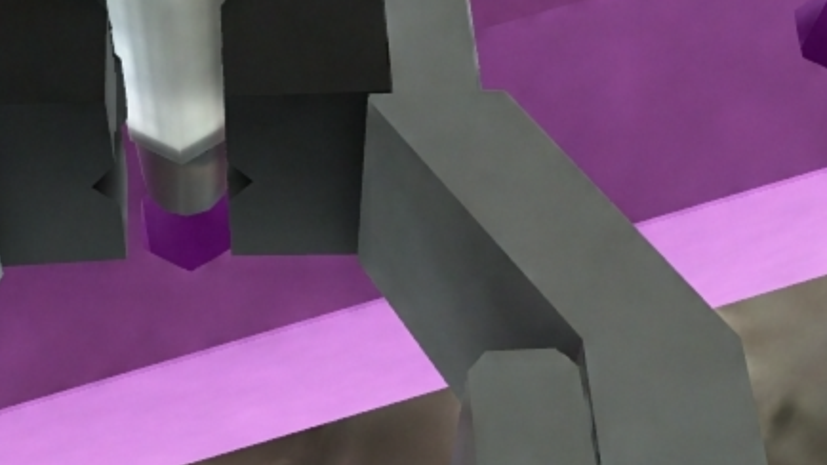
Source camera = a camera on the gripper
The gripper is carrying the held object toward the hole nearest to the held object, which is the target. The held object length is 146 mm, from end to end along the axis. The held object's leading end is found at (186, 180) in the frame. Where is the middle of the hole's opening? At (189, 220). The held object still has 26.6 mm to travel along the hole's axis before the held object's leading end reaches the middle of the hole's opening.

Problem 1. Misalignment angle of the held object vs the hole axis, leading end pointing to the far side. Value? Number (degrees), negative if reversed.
1

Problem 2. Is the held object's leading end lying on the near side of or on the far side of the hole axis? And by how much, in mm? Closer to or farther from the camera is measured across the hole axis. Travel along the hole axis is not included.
Near side, 8 mm

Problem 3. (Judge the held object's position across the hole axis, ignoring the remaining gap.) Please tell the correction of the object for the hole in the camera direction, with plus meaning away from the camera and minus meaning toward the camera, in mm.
+8 mm

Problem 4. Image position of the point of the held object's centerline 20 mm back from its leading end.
(175, 69)

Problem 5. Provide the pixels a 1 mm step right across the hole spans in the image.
10.7

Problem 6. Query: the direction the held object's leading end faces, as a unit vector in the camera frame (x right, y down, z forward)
[0.06, 0.39, 0.92]

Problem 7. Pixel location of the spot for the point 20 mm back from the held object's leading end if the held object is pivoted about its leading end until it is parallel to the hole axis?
(175, 62)

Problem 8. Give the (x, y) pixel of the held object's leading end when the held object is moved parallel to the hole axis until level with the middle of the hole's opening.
(198, 297)
